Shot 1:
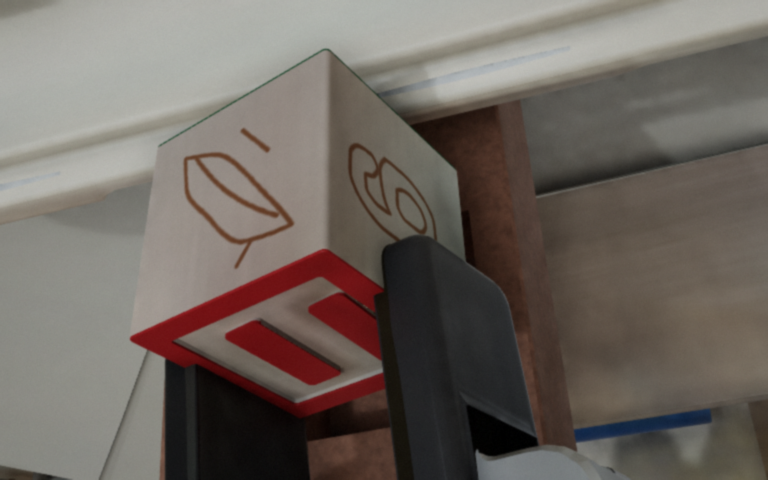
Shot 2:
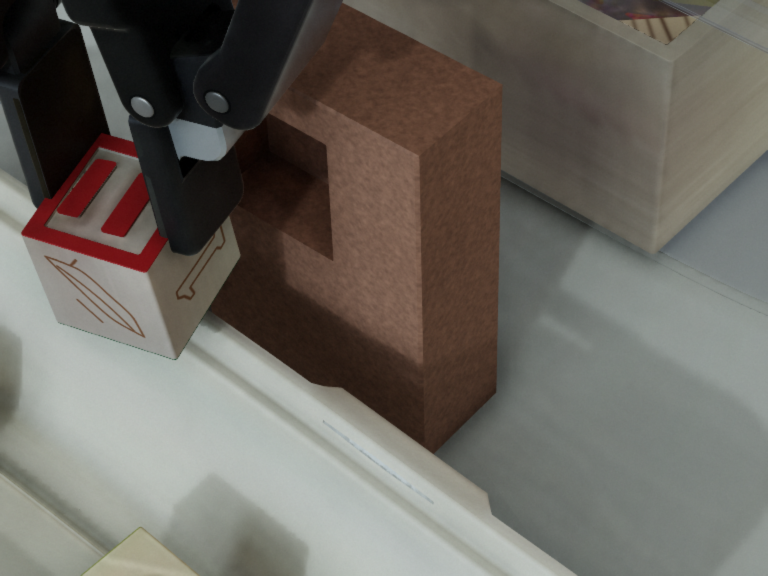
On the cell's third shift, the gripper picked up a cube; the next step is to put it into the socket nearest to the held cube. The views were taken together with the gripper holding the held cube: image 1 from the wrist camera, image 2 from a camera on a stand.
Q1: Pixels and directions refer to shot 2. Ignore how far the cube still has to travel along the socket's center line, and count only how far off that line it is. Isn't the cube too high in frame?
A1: Yes
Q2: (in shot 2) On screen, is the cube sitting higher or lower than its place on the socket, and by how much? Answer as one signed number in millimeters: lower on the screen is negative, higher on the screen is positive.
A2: +10 mm
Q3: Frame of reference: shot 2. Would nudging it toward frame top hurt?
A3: Yes
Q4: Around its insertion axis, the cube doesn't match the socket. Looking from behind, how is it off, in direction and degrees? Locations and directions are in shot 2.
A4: Counter-clockwise by 2°
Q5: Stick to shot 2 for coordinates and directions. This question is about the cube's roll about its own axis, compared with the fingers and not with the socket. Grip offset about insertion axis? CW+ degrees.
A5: +2°
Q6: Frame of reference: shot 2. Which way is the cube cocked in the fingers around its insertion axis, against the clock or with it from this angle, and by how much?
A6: With the clock, 2°
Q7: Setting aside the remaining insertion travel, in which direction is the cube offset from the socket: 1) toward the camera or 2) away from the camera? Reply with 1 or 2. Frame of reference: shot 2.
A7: 2
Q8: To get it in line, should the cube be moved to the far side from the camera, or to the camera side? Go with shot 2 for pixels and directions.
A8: To the camera side, 1 mm.
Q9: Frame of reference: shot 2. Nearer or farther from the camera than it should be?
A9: farther
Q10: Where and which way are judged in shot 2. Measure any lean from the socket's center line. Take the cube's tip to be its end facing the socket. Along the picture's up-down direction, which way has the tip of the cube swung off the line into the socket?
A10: Upward
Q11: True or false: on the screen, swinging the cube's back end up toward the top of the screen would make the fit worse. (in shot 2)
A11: False
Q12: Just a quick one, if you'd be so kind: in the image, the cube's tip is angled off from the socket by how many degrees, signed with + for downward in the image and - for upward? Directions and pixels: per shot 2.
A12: -16°
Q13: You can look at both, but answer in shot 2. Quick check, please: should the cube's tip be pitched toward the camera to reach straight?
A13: Yes
